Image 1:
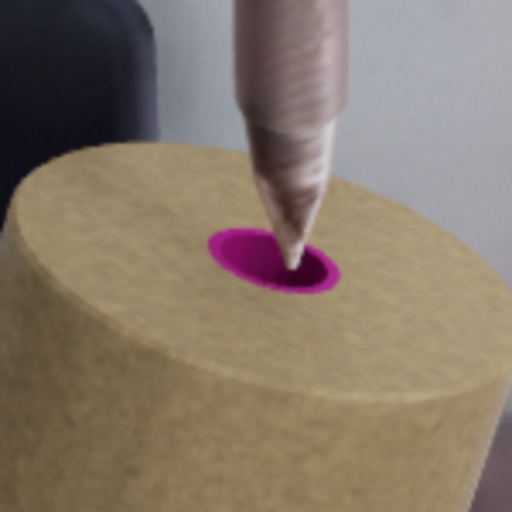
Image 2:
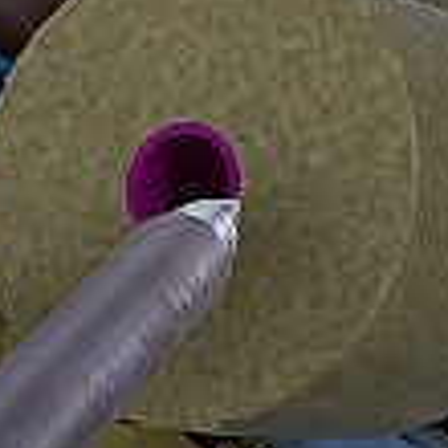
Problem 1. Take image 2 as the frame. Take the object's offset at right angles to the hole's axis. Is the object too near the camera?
Yes

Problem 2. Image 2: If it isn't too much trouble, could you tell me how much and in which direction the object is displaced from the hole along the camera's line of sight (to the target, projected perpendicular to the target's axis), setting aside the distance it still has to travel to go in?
7.9 mm toward the camera

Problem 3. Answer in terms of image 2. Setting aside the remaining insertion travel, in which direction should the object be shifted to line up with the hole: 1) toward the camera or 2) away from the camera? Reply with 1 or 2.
2

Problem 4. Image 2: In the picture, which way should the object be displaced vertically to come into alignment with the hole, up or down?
Up

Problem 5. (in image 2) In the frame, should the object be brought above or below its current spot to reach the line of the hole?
Above

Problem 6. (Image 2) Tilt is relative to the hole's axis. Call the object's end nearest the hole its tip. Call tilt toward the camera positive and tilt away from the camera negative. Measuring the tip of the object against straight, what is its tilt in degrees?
-17°

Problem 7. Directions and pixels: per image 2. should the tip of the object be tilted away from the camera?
no

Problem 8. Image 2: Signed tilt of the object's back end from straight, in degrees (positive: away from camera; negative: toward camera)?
-17°

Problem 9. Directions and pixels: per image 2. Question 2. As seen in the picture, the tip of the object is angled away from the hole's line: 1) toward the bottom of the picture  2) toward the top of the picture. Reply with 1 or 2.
2

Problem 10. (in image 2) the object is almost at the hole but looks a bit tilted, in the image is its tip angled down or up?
its tip is angled up.
